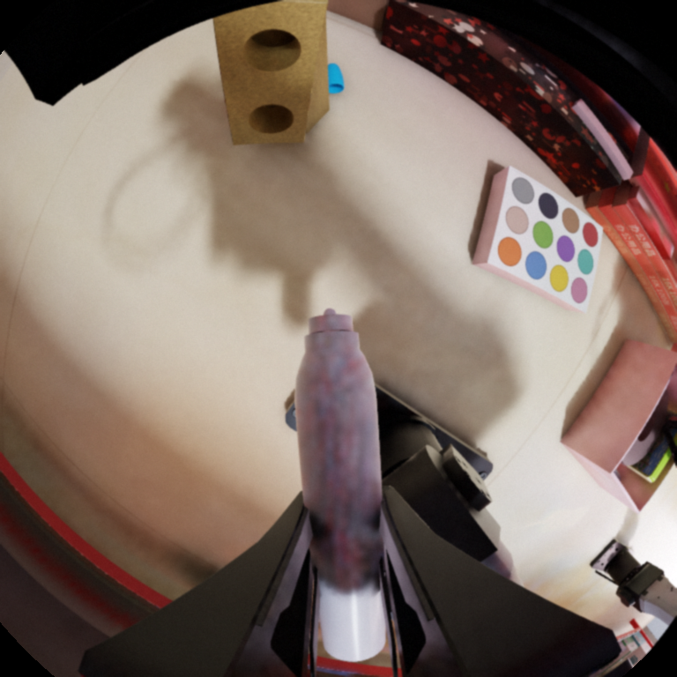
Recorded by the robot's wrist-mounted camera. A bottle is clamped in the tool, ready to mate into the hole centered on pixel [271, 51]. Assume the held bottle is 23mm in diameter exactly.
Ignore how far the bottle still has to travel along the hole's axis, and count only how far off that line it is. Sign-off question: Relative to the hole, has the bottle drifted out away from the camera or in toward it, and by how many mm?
In toward the camera, 4.0 mm

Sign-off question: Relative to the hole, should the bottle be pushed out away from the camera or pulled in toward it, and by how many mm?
Out away from the camera, 4.0 mm

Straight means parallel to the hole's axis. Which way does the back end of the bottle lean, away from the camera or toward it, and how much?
Toward the camera, 5 degrees.

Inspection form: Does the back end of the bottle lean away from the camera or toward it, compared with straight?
The back end leans 5° toward the camera.

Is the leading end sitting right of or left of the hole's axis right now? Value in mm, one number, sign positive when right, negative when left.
+18.3

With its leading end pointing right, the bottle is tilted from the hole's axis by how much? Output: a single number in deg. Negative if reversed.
+1
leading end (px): (329, 308)
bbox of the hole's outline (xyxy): [242, 29, 301, 71]
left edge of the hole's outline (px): (242, 53)
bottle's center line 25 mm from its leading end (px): (335, 395)
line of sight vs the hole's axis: 33°
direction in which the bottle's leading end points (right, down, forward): [-0.07, -0.99, 0.13]
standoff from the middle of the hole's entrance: 127.2 mm
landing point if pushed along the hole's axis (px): (311, 44)
